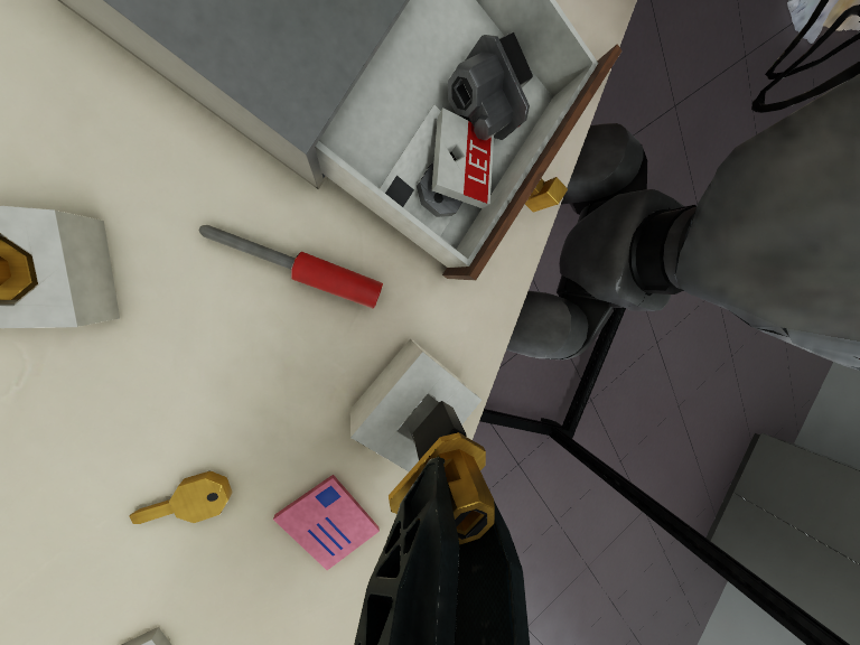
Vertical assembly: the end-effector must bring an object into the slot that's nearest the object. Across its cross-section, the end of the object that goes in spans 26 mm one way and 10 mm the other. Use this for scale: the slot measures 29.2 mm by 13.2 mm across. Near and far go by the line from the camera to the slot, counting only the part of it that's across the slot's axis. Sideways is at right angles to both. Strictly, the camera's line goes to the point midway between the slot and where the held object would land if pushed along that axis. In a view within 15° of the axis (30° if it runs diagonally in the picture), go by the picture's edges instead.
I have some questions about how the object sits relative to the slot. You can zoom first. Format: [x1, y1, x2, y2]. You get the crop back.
[270, 280, 530, 540]
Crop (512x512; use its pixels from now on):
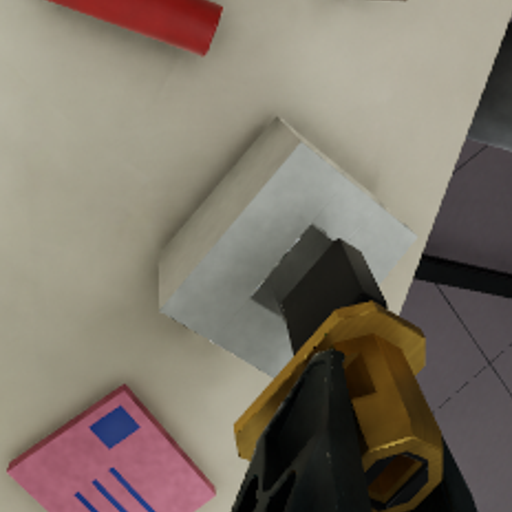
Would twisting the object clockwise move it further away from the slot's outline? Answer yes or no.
No
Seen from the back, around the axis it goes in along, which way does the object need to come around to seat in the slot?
Clockwise
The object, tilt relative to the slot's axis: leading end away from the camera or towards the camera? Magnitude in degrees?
towards, 6 deg
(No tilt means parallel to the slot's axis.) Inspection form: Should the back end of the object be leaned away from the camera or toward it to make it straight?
The back end should be leaned 6° toward the camera.
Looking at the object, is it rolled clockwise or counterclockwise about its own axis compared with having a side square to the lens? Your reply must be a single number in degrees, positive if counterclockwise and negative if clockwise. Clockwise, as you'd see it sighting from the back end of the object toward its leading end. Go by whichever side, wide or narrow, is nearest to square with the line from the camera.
+34
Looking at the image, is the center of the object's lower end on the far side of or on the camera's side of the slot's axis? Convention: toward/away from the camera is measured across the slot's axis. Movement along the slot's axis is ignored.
camera's side
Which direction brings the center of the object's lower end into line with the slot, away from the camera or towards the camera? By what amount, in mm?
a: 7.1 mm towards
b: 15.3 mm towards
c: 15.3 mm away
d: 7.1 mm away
d
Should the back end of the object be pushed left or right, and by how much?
Right, 7°
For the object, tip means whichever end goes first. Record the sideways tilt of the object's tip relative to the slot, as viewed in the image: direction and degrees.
Right, 7°
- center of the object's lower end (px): (320, 276)
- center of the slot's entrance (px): (297, 271)
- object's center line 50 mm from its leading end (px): (380, 445)
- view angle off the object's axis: 41 deg
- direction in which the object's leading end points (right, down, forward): [-0.22, -0.32, 0.92]
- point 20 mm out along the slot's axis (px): (315, 307)
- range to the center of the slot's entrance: 17.7 cm
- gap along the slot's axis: 18.7 mm
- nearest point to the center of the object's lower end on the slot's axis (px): (314, 305)
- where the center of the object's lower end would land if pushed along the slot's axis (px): (302, 245)
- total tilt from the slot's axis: 9 deg
